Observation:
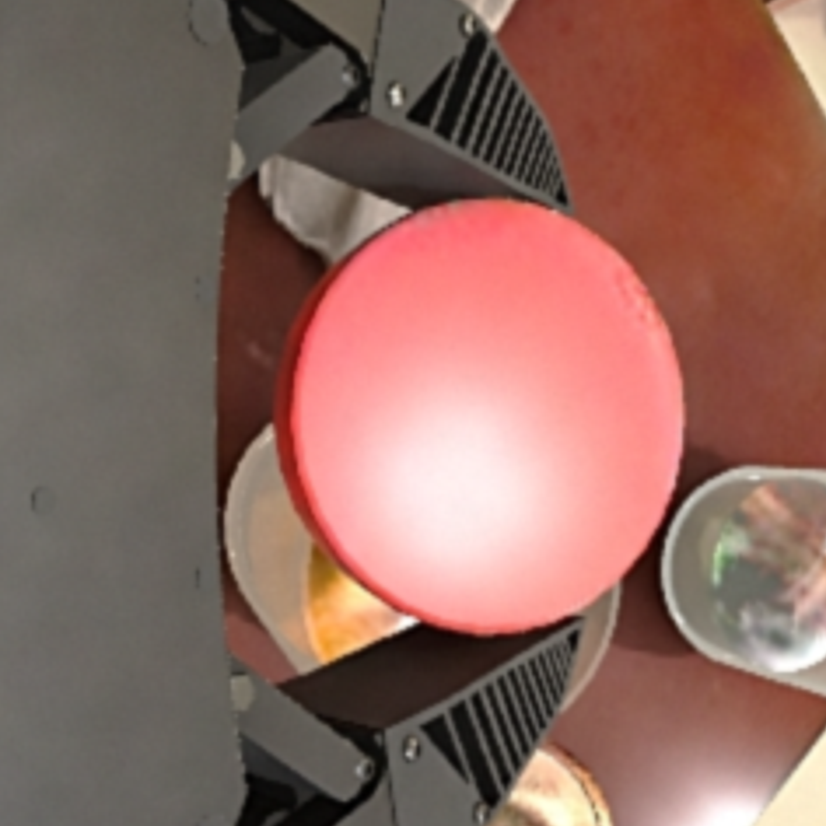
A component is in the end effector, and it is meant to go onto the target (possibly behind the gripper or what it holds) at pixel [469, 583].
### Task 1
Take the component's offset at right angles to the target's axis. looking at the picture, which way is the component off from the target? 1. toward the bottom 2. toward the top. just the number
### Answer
2
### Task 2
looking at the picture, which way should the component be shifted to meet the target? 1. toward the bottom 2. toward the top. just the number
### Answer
1
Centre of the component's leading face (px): (471, 415)
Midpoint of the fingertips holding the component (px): (541, 415)
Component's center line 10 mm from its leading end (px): (491, 415)
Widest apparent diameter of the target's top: 346 px
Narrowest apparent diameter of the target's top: 317 px
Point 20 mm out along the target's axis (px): (510, 601)
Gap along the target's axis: 5 mm
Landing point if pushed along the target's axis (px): (463, 415)
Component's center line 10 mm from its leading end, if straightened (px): (491, 415)
